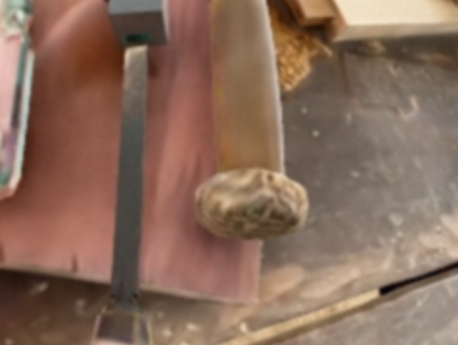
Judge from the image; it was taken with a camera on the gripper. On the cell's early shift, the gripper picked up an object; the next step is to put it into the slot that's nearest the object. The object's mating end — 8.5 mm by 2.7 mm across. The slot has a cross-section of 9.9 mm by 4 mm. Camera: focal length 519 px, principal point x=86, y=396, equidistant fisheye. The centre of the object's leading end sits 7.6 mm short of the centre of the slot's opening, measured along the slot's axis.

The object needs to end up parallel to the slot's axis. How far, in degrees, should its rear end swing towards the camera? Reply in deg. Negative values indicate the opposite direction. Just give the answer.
1

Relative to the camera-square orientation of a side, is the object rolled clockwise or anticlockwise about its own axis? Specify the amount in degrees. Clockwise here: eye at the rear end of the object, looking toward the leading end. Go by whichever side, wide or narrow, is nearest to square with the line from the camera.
Hard to tell from this view: somewhere between 9 degrees anticlockwise and 41 degrees anticlockwise. A closer look or another angle would help.

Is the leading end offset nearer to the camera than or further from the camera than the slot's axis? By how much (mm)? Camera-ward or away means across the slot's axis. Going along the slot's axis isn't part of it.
2 mm nearer

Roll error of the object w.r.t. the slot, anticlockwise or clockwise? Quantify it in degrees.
Can't tell exactly from this view: somewhere between 2 degrees clockwise and 30 degrees anticlockwise. A closer look or another angle would help.
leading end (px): x=136, y=47
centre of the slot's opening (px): x=137, y=37
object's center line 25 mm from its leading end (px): x=134, y=91
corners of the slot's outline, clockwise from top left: x=124, y=35, x=148, y=33, x=150, y=40, x=126, y=42
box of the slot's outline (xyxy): [124, 33, 150, 42]
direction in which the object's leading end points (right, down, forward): [0.07, -0.99, 0.12]
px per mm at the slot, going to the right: 2.5
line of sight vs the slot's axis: 42 degrees
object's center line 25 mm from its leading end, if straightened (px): x=134, y=90
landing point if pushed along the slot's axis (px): x=137, y=35
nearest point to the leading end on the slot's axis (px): x=137, y=49
